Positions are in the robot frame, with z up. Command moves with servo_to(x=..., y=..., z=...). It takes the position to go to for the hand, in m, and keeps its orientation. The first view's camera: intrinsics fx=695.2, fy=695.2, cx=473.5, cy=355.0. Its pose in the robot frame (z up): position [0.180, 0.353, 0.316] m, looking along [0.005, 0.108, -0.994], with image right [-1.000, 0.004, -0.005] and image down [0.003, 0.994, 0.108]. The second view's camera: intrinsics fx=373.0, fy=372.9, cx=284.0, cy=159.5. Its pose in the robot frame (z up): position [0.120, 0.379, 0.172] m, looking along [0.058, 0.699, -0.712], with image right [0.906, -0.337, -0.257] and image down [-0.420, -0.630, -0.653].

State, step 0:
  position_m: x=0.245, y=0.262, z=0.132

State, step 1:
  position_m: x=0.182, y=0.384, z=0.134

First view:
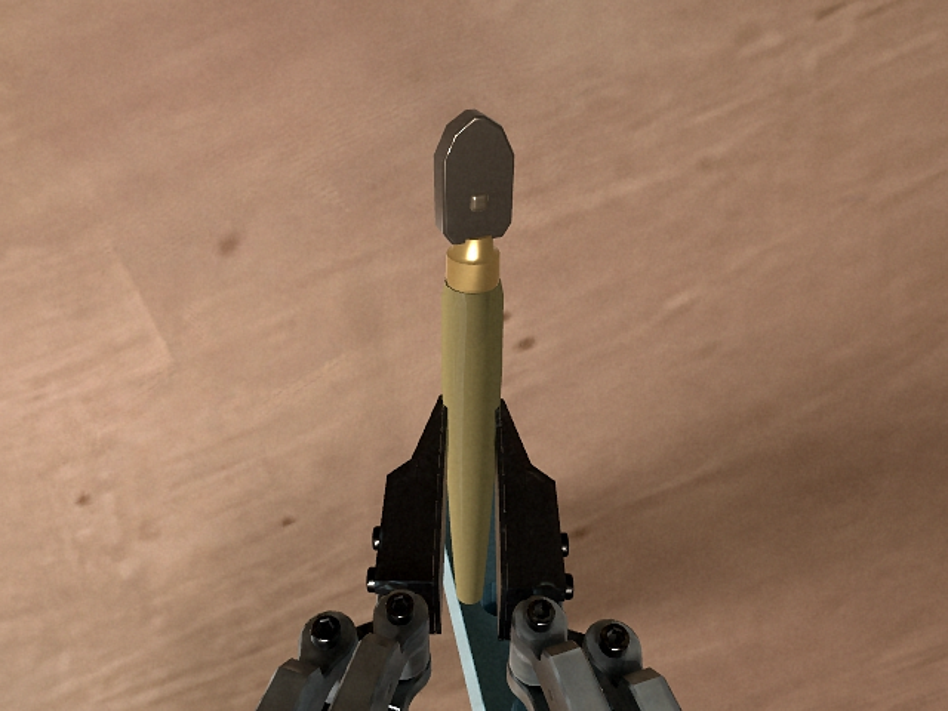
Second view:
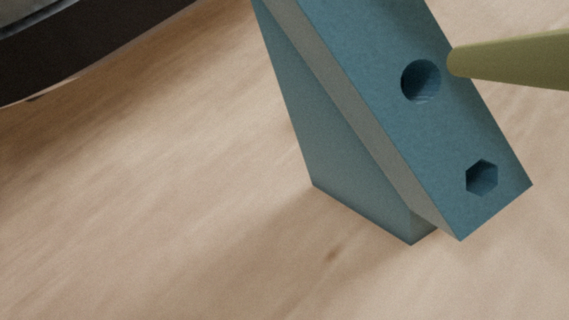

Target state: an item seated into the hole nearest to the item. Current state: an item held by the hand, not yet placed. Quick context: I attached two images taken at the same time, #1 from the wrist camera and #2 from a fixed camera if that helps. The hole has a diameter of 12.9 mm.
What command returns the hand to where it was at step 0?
servo_to(x=0.245, y=0.262, z=0.132)

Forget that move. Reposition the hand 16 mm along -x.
servo_to(x=0.166, y=0.384, z=0.134)

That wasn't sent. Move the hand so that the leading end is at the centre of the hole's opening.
servo_to(x=0.172, y=0.388, z=0.129)
